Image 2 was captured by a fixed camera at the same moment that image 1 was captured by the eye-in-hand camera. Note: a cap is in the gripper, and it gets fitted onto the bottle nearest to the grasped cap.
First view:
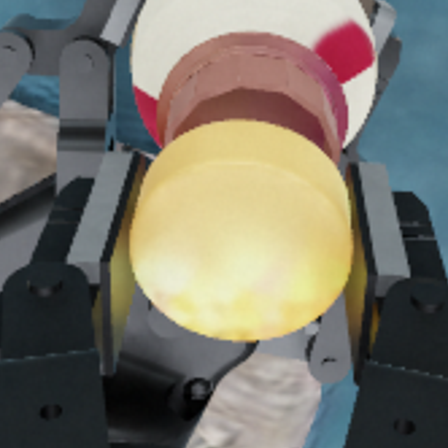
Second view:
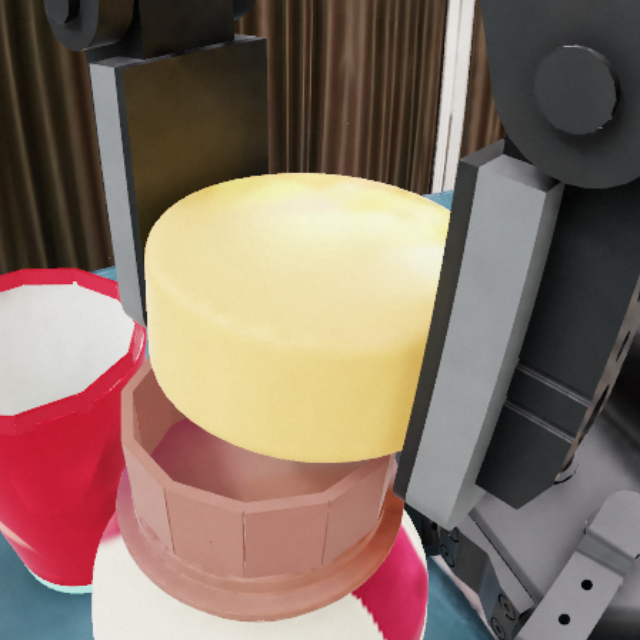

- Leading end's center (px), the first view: (246, 203)
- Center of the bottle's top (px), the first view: (250, 162)
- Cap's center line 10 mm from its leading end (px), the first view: (244, 236)
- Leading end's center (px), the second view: (307, 355)
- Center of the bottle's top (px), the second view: (261, 398)
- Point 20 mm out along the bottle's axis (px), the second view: (262, 245)
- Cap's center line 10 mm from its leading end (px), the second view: (315, 283)
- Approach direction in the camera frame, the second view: [0.04, 0.80, 0.59]
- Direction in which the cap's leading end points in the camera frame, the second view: [0.00, 0.82, 0.57]
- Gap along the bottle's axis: 2.3 mm
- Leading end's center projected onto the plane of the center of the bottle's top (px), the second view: (306, 370)
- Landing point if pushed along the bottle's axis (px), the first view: (246, 197)
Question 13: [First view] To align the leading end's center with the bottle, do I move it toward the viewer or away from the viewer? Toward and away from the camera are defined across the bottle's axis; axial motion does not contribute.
Toward
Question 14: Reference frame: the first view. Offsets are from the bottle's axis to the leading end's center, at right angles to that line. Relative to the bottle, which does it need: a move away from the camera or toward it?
toward
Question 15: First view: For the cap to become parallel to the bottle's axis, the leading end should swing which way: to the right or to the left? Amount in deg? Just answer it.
0.3 degrees left
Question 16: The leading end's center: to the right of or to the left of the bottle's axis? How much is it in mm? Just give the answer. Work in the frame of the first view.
0.3 mm left
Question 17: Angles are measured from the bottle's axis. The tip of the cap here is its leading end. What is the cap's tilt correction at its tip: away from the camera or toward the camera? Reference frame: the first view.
The tip needs 2.7° away from the camera.
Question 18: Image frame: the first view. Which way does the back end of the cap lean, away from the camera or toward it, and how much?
Away from the camera, 2.7 degrees.
